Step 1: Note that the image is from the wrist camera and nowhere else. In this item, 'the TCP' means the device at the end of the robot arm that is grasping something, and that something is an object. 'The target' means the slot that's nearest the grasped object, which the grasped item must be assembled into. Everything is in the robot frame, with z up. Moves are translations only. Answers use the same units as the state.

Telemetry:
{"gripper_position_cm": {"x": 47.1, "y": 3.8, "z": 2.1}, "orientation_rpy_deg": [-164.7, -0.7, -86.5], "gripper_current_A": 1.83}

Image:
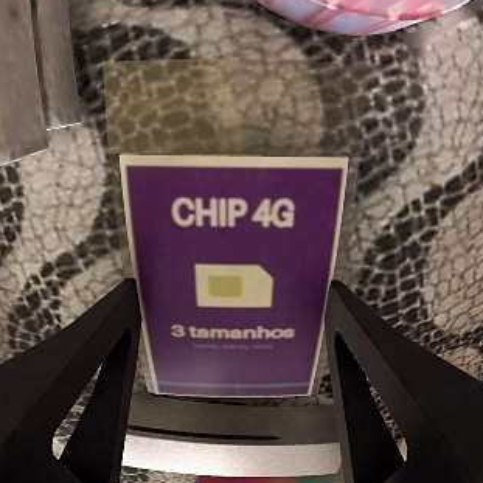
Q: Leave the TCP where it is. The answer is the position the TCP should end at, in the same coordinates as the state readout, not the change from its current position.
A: {"x": 47.1, "y": 3.8, "z": 2.1}
